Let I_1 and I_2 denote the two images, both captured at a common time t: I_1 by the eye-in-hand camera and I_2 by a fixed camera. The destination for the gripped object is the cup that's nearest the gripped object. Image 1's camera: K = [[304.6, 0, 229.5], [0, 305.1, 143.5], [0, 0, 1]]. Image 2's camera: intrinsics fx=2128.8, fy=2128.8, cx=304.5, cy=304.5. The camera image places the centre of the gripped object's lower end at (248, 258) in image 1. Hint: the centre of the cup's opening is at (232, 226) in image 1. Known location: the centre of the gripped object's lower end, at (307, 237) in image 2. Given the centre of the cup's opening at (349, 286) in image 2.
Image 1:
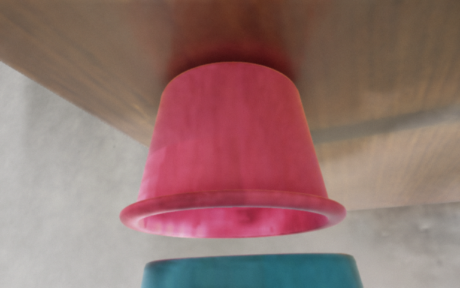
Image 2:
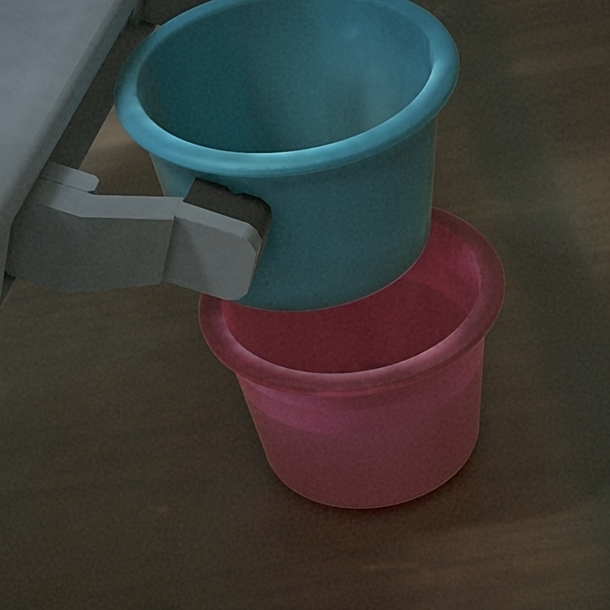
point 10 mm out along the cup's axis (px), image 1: (233, 259)
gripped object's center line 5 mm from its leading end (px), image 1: (249, 278)
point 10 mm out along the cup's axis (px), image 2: (344, 251)
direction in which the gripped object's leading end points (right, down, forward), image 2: [0.11, 0.78, 0.61]
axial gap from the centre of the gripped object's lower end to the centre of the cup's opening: 10.3 mm
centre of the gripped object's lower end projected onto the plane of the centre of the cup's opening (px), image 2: (313, 272)
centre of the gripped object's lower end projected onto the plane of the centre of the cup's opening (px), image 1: (246, 221)
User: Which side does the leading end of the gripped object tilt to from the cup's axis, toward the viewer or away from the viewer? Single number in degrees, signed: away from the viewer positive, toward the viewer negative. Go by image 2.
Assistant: -0.5
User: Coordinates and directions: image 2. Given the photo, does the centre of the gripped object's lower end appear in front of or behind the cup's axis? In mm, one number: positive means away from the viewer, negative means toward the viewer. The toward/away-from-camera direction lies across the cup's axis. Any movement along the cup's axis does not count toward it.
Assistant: 7.2
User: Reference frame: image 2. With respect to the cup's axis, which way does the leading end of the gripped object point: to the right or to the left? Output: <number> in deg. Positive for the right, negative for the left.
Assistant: -1.2
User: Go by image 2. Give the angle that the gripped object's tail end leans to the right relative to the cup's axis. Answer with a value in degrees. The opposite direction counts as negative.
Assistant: 1.2
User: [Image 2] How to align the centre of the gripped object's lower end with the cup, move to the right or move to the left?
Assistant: right
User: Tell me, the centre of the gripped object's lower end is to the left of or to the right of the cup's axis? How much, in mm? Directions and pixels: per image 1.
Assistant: right, 4.3 mm
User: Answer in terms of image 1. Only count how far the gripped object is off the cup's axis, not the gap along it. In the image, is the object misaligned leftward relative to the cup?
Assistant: No
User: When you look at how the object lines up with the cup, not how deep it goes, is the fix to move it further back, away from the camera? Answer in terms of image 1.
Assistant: Yes
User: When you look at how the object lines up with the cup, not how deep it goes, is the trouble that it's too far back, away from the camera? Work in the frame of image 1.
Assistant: No
